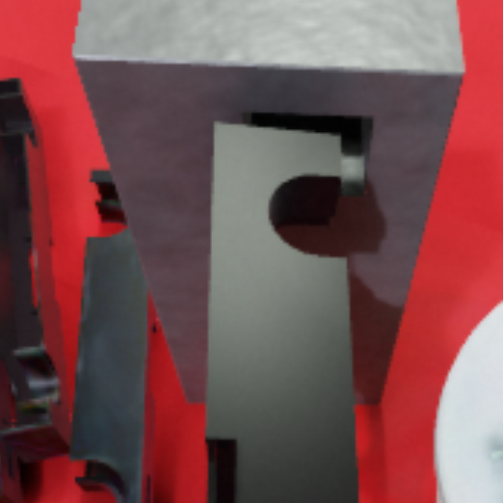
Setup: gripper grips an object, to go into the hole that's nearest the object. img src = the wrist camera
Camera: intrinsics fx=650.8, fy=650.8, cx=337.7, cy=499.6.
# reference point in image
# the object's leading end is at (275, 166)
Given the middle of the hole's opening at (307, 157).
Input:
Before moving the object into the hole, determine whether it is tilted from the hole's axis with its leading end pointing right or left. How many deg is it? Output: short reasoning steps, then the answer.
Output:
Leading end at (275, 166)
50 mm back along its center line: (277, 342)
If it were straight, that would be at (272, 341)
The difference has a component of 5.2 px right
At about 4.58 px/mm, that's 5.2 / 4.58 = 1.1 mm
Its back end leans asin(1.1 / 50) = 1° that way, so its leading end points left
Answer: left, 1 degree

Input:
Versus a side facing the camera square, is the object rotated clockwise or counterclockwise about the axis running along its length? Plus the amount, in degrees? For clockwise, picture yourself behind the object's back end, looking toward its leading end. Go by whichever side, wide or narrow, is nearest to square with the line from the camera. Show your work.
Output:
Across its leading end, its midline runs from (215, 160) to (333, 171)
Square to the camera, that would run from (215, 164) to (333, 168)
So it's rolled about 4° clockwise
Answer: clockwise, 4 degrees

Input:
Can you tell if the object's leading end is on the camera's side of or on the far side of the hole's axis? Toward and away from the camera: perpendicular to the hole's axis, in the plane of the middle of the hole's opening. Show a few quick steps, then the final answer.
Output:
Leading end at (275, 166), hole at (307, 157)
Gap along the axis ≈ 11.4 mm
Pushed straight in, it lands at (276, 131)
Its miss has a component of 23.8 px towards the camera
Scale that way ≈ 3.33 px/mm
Offset = 23.8 / 3.33 = 7.1 mm
Answer: camera's side

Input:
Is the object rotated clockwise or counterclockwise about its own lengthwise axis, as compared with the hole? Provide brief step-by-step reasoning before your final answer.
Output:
Across its leading end, its midline runs from (215, 160) to (333, 171)
Matched to the hole, that would run from (215, 165) to (333, 167)
So it's rolled about 5° clockwise
Answer: clockwise

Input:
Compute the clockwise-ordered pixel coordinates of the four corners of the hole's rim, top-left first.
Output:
(241, 111), (374, 117), (364, 196), (248, 192)

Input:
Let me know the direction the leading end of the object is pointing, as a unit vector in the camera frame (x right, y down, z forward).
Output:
[-0.04, -0.94, 0.33]
